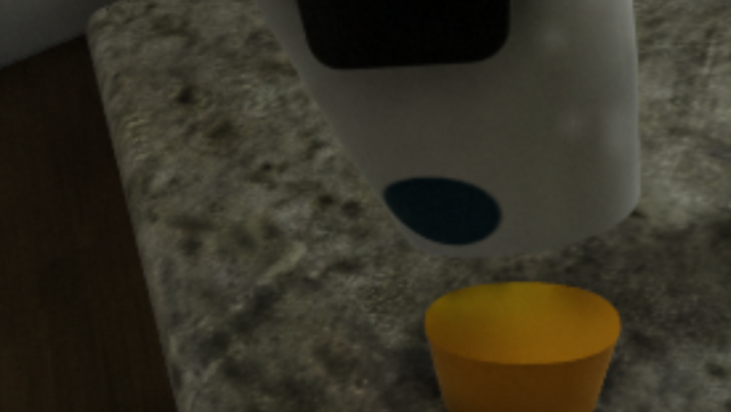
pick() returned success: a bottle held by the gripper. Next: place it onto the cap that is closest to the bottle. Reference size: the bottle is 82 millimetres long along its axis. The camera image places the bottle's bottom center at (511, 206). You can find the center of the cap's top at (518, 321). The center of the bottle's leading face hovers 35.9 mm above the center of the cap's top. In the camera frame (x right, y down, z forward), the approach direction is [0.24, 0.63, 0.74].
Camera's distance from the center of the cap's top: 14.8 cm
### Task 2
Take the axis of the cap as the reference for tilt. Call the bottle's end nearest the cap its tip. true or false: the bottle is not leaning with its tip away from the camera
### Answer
false
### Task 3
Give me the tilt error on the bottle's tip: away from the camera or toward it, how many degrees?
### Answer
Away from the camera, 4°
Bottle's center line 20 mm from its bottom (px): (482, 123)
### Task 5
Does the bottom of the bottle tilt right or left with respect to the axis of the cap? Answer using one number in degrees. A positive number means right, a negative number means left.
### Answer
+12
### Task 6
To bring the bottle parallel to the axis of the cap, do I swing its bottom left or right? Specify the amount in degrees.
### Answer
12° left
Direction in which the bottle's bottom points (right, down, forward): [0.45, 0.57, 0.69]
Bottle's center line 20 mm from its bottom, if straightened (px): (512, 114)
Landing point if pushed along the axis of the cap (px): (510, 322)
